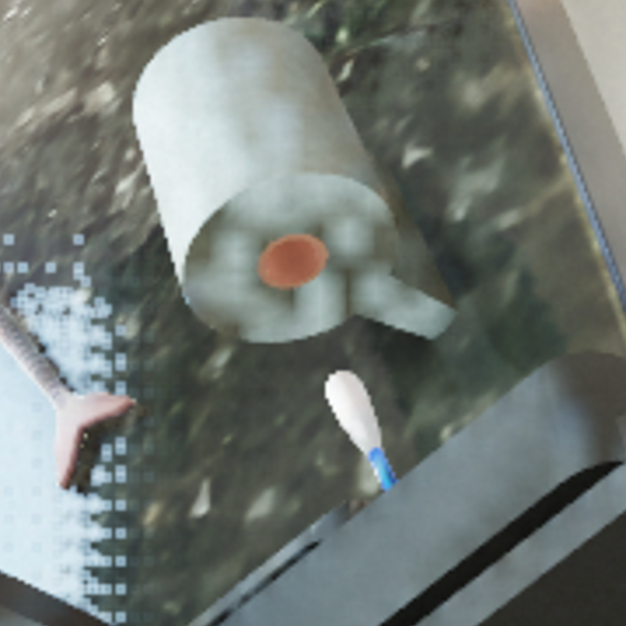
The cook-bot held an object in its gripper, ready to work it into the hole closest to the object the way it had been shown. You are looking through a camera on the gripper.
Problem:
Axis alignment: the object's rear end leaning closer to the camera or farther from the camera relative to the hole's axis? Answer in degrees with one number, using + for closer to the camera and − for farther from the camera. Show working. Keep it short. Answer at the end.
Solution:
Leading end at (337, 376)
20 mm back along its center line: (383, 470)
If it were straight, that would be at (373, 472)
The difference has a component of 1.2 px farther from the camera
At about 4.22 px/mm, that's 1.2 / 4.22 = 0.3 mm
Its rear end leans asin(0.3 / 20) = 1° that way, so its leading end points closer to the camera
=> -1
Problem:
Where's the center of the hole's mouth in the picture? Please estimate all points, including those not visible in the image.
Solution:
(292, 261)
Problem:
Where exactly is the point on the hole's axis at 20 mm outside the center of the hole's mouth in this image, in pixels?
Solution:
(322, 341)
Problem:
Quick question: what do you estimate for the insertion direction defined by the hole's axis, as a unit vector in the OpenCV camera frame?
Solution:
[-0.32, -0.65, 0.69]
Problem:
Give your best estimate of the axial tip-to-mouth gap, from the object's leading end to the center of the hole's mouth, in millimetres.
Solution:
29.7 mm
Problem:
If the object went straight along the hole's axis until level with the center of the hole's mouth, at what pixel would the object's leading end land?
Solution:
(292, 254)
